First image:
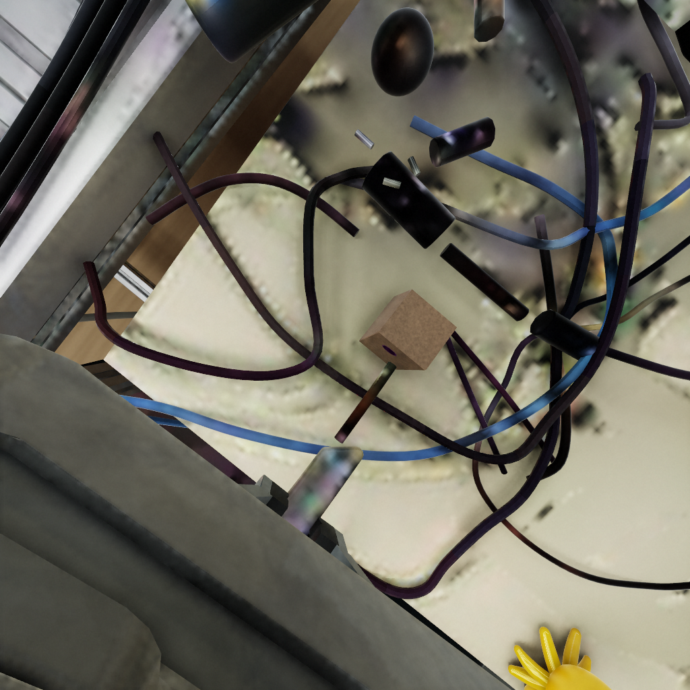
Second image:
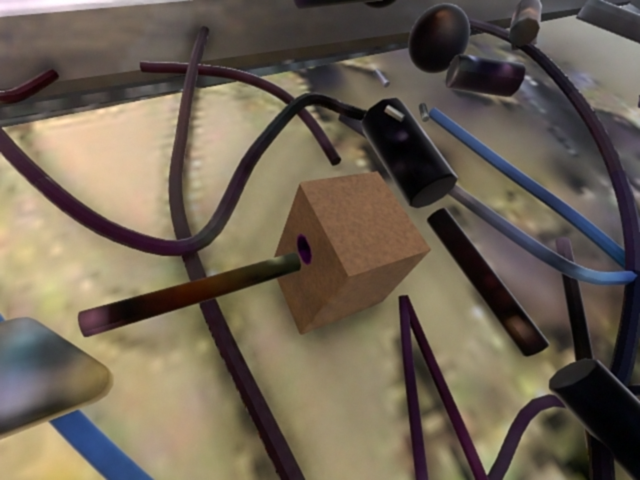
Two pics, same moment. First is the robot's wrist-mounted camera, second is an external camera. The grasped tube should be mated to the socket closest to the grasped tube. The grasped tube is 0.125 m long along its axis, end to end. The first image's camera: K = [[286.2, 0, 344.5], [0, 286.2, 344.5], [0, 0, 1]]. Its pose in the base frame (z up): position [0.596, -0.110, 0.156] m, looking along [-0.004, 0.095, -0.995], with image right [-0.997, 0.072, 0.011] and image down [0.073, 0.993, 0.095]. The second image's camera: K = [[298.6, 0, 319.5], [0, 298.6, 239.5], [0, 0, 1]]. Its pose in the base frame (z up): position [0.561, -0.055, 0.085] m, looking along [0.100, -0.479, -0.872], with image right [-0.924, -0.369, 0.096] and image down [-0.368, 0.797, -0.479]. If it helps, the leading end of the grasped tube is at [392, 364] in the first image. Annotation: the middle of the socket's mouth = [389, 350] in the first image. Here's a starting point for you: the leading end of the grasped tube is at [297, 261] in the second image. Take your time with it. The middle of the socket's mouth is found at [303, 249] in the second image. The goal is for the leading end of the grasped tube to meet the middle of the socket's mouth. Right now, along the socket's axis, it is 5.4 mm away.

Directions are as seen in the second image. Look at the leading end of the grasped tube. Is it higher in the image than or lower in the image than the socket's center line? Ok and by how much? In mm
2.7 mm lower
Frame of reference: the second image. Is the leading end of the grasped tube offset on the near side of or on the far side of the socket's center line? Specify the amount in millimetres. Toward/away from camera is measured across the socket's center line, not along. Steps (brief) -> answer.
The second image: leading end at [297, 261], socket at [303, 249]
The first image: leading end at [392, 364], socket at [389, 350]
Let g be the gap along the axis, d the offset away from the second image's camera, and s the offset downward in the second image
s ≈ 2.7 mm
In the second image it looks 2.5 mm out along the axis: 0.91 g + 0.41 d - 0.01 s = 2.5
In the first image it looks 5.6 mm across the axis (right is positive): -0.6 d + 0.8 s = 5.6
Solving: g = 5.4 mm, d = -5.7 mm
So: 5.7 mm to the near side
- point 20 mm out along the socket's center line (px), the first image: [366, 381]
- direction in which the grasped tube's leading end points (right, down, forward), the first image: [0.62, -0.77, 0.16]
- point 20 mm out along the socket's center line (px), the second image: [234, 267]
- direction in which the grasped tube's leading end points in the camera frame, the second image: [0.86, -0.21, 0.47]
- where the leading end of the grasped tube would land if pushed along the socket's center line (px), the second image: [314, 256]
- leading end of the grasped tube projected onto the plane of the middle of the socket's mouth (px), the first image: [399, 356]
